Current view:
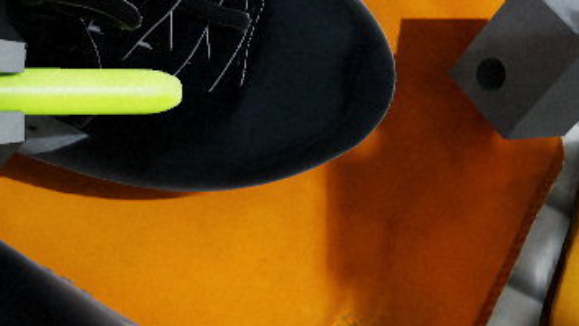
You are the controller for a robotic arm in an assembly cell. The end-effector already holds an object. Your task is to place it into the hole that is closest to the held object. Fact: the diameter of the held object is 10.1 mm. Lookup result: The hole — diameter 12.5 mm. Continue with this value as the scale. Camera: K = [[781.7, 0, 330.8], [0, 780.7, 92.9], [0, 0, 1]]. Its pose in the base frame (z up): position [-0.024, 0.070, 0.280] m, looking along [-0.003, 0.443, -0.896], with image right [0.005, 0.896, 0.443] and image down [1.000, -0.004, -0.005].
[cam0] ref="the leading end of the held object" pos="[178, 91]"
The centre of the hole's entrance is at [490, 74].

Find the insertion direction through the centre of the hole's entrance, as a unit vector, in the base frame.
[0.01, 0.94, -0.33]
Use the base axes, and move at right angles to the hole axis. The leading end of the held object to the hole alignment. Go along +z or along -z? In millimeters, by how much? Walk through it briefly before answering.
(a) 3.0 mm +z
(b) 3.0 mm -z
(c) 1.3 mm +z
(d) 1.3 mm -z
Move down in the image ≈ -7.5 mm, along [1.00, -0.02, -0.03]
Move farther from the camera ≈ 3.4 mm, along [-0.04, -0.33, -0.94]
z: -7.5 × -0.03 + 3.4 × -0.94 = -3.0 mm
Final answer: b
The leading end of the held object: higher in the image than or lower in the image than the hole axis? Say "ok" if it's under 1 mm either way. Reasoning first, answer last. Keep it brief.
Leading end at [178, 91], hole at [490, 74]
Gap along the axis ≈ 136.0 mm
Pushed straight in, it lands at [498, 95]
Its miss has a component of 20.9 px down in the image
Scale that way ≈ 2.79 px/mm
Offset = 20.9 / 2.79 = 7.5 mm
Final answer: Lower
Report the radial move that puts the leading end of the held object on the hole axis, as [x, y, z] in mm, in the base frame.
[-7.6, -0.9, -2.9]
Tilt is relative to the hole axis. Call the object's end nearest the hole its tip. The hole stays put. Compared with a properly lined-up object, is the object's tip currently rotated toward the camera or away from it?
The tip is rotated 14° toward the camera.
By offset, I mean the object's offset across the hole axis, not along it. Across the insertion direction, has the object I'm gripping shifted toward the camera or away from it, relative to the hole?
It has shifted toward the camera.
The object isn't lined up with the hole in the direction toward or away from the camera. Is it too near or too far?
Too near
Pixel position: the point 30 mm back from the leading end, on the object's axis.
[43, 90]
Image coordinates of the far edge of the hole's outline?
[475, 74]
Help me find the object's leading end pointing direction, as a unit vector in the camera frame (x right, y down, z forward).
[0.85, 0.01, 0.53]
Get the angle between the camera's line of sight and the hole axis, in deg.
33°
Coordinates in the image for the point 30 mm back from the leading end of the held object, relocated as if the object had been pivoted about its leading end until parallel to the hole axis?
[55, 90]
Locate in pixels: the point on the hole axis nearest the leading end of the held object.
[170, 59]
